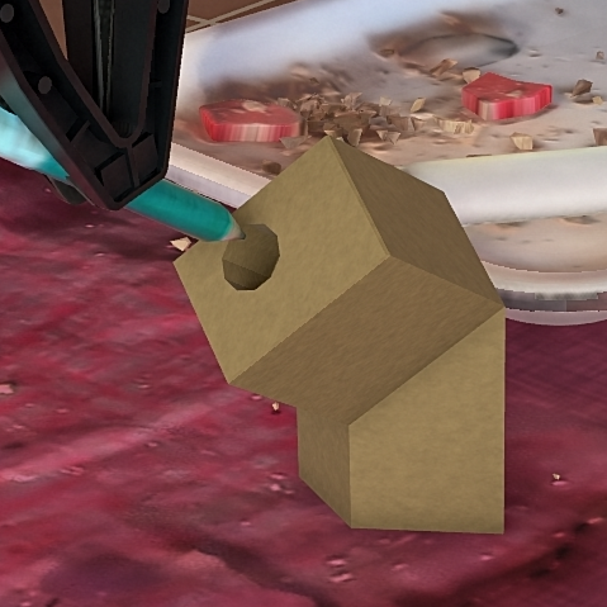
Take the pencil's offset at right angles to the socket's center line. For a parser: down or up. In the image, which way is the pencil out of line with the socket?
up
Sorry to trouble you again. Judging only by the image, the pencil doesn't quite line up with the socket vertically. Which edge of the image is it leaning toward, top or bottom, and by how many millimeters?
Top, 3 mm
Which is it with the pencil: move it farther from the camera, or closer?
Move it closer to the camera, 3 mm.
